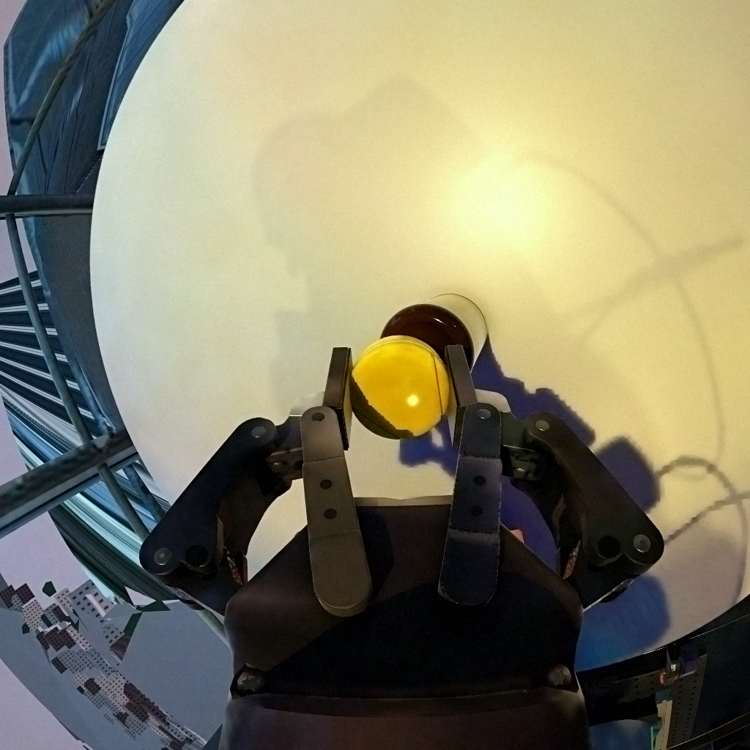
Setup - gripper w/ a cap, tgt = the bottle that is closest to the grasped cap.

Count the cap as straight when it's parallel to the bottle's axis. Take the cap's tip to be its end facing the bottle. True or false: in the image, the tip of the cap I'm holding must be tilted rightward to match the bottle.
True
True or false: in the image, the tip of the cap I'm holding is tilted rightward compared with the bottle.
False
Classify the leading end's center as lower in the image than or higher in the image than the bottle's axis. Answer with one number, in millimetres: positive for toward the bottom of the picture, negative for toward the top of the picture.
4.4
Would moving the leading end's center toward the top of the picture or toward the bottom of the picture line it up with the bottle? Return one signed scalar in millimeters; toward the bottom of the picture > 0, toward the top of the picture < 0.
-4.4
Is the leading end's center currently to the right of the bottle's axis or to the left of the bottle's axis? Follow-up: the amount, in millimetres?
left, 2.1 mm
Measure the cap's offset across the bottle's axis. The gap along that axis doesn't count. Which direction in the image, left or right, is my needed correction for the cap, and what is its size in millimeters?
Right, 2.1 mm
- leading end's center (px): x=399, y=381
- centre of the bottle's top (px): x=411, y=365
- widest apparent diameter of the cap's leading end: 94 px
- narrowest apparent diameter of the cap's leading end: 89 px
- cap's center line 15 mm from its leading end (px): x=399, y=393
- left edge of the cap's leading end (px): x=352, y=380
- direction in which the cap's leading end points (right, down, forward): [0.06, -0.28, 0.96]
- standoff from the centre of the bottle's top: 10.5 mm
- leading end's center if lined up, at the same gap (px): x=404, y=371
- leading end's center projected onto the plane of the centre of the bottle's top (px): x=406, y=374
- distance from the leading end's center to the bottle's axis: 4.9 mm
